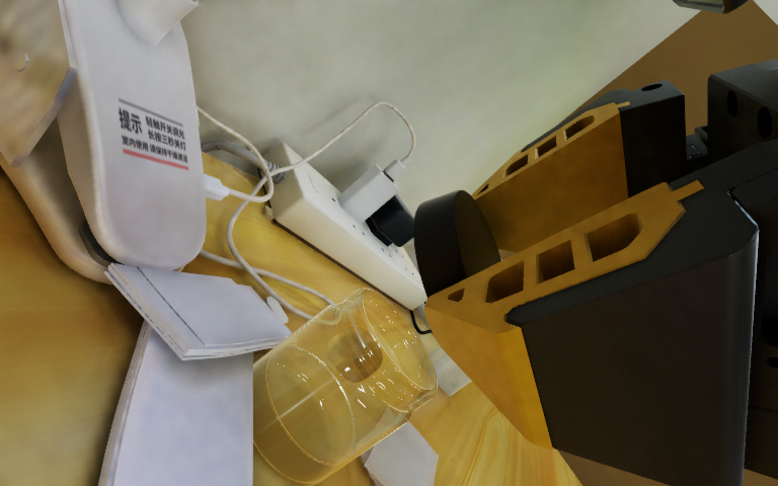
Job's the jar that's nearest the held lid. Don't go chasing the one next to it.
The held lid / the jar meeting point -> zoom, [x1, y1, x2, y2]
[240, 170, 550, 480]
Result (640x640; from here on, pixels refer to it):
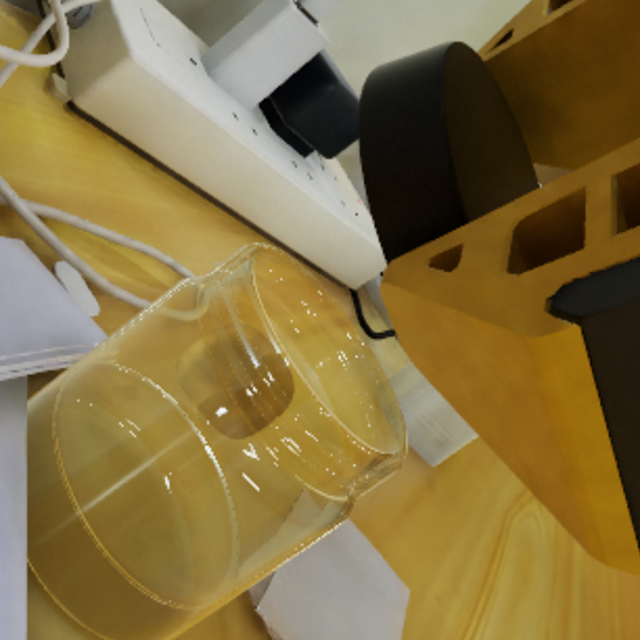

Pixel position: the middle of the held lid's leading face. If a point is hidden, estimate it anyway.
(425, 211)

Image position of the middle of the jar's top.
(329, 346)

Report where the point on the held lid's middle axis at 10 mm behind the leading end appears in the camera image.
(484, 196)

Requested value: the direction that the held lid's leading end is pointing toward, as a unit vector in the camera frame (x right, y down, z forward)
[-0.85, 0.27, 0.45]

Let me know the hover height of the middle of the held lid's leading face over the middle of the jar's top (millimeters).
27.7 mm

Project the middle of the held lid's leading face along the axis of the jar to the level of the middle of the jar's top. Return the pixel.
(294, 309)

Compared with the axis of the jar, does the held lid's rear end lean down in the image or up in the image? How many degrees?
down, 21 degrees

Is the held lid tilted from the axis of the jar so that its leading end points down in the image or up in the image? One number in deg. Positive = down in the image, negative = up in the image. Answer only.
-21

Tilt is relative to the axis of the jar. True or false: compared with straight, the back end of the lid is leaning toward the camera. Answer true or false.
true

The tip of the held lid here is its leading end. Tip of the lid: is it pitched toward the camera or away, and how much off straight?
Away, 15°

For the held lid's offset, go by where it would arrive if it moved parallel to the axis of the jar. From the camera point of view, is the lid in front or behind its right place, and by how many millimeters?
In front, 4.4 mm

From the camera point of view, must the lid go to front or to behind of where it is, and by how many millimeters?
To behind, 4.4 mm
